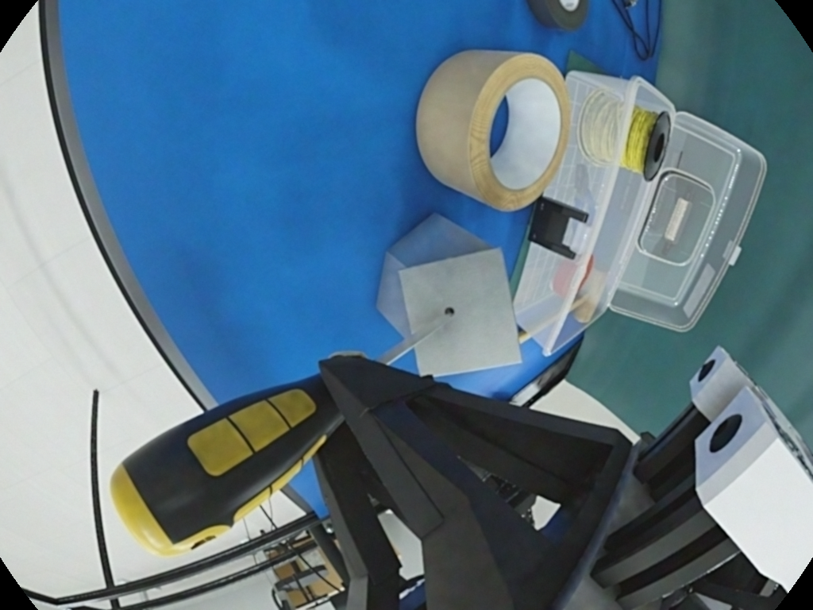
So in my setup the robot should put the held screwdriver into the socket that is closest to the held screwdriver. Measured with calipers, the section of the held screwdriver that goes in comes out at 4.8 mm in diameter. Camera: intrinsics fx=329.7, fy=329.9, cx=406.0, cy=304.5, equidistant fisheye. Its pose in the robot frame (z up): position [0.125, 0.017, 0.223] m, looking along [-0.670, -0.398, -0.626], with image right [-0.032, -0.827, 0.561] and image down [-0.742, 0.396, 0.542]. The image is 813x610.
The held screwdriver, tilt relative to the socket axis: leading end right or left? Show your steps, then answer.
Leading end at (449, 315)
50 mm back along its center line: (402, 348)
If it were straight, that would be at (430, 328)
The difference has a component of 29.6 px left
At about 2.41 px/mm, that's 29.6 / 2.41 = 12.3 mm
Its rear end leans asin(12.3 / 50) = 14° that way, so its leading end points right
So: Right
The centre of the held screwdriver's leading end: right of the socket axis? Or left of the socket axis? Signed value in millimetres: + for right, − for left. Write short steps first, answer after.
Leading end at (449, 315), socket at (449, 311)
Gap along the axis ≈ 8.2 mm
Pushed straight in, it lands at (451, 313)
Its miss has a component of 2.1 px right
Scale that way ≈ 1.75 px/mm
Offset = 2.1 / 1.75 = 1.2 mm
So: +1.2
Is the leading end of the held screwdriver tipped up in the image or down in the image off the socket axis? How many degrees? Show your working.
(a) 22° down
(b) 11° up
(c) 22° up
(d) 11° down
Leading end at (449, 315)
50 mm back along its center line: (402, 348)
If it were straight, that would be at (430, 328)
The difference has a component of 22.7 px down in the image
At about 2.44 px/mm, that's 22.7 / 2.44 = 9.3 mm
Its rear end leans asin(9.3 / 50) = 11° that way, so its leading end points up in the image
So: b
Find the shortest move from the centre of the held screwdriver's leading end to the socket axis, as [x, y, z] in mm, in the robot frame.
[0.7, 0.4, -1.4]
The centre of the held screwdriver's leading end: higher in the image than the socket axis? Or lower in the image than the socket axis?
Lower
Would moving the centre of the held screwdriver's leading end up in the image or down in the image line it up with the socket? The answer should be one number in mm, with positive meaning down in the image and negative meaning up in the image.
-1.1
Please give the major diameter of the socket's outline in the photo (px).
10 px
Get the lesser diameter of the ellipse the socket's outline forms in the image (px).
10 px
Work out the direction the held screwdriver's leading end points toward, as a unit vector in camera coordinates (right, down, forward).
[0.50, -0.25, 0.83]
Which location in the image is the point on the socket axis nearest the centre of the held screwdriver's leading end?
(447, 313)
